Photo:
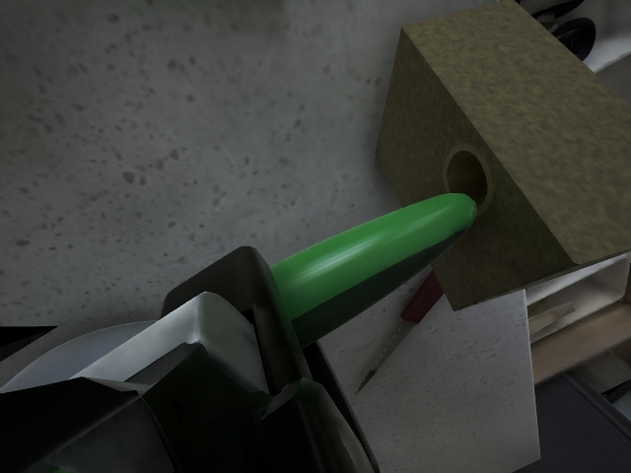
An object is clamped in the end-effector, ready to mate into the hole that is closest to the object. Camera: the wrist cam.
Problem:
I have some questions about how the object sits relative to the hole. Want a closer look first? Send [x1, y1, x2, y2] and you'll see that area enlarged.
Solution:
[280, 90, 630, 440]
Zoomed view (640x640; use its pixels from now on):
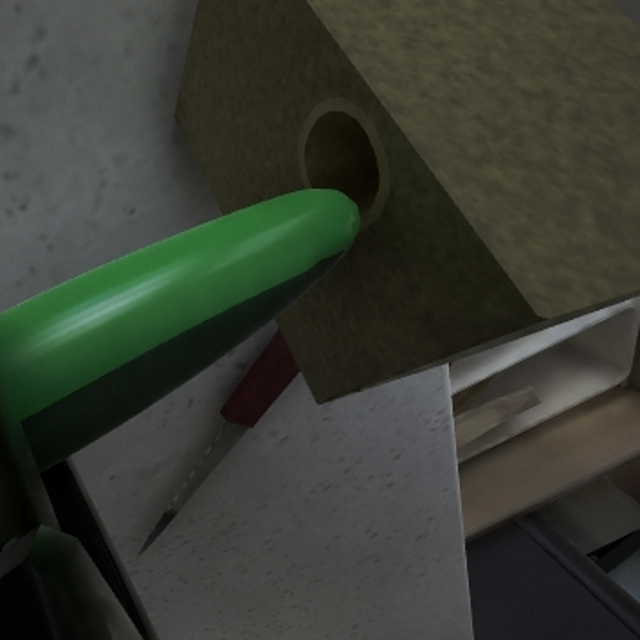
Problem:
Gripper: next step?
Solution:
Swing the object's tail end 13° up in the image, pivoting on its leading end. Move the object 5 mm up in the image and 5 mm away from the camera. Then slide it straight in.
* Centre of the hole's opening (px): (338, 167)
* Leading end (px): (349, 205)
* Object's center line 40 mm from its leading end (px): (90, 353)
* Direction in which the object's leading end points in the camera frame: [0.87, -0.49, 0.07]
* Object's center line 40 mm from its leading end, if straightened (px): (63, 290)
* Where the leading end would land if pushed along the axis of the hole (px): (371, 198)
